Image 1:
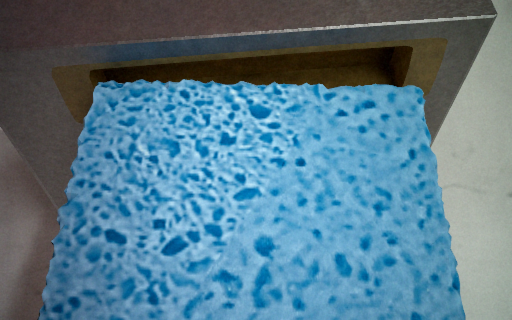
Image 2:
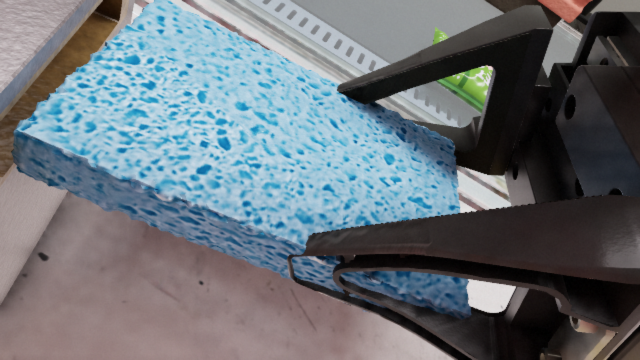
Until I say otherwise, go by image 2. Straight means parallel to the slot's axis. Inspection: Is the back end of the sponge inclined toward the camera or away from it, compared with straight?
The back end is inclined 6.1° toward the camera.
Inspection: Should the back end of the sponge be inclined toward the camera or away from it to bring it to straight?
The back end should be inclined 6.1° away from the camera.
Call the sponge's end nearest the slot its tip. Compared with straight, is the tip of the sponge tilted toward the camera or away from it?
The tip is tilted 6.1° away from the camera.
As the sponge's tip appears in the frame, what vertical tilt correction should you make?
Tip tilted down
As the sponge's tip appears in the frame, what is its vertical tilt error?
Tip tilted up
